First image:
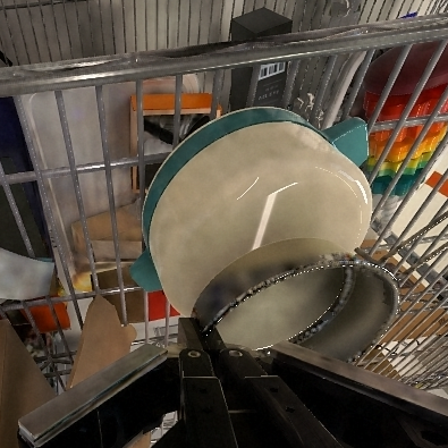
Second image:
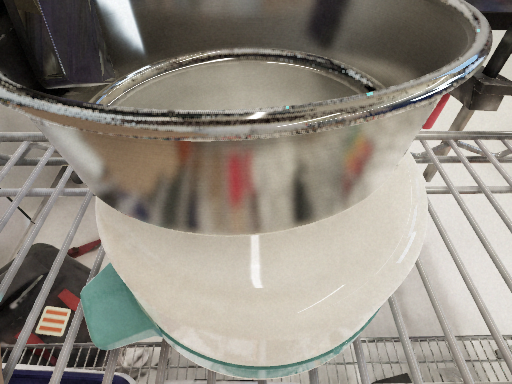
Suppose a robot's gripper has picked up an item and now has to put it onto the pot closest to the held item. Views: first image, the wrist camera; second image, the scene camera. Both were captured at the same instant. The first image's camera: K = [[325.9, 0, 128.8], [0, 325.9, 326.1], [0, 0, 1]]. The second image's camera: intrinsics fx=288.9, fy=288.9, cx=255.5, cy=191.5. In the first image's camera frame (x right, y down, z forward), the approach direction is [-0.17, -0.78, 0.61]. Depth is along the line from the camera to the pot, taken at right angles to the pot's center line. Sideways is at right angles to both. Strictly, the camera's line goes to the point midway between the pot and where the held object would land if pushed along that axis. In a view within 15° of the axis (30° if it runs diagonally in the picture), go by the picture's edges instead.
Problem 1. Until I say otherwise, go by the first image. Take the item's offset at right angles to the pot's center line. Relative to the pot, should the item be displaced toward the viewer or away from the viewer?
Toward the viewer

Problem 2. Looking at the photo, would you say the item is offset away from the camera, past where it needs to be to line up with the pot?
Yes

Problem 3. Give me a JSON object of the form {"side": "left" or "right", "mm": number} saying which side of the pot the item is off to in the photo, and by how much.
{"side": "left", "mm": 10}

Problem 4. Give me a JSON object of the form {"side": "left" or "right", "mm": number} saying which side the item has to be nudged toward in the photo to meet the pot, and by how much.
{"side": "right", "mm": 10}

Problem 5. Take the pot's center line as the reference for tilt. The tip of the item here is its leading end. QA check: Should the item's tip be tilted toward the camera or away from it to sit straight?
The tip should be tilted 5° toward the camera.

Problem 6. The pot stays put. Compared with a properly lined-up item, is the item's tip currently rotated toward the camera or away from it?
The tip is rotated 5° away from the camera.
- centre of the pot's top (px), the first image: (267, 270)
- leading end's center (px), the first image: (266, 304)
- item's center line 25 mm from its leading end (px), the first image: (287, 338)
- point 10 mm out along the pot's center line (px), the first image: (274, 282)
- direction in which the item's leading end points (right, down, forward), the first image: [-0.13, -0.73, 0.67]
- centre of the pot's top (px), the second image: (262, 154)
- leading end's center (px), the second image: (241, 118)
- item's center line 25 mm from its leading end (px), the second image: (235, 23)
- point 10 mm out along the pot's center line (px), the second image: (263, 132)
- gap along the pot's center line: 20 mm
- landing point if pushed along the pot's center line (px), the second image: (242, 167)
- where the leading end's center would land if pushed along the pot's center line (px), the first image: (252, 280)
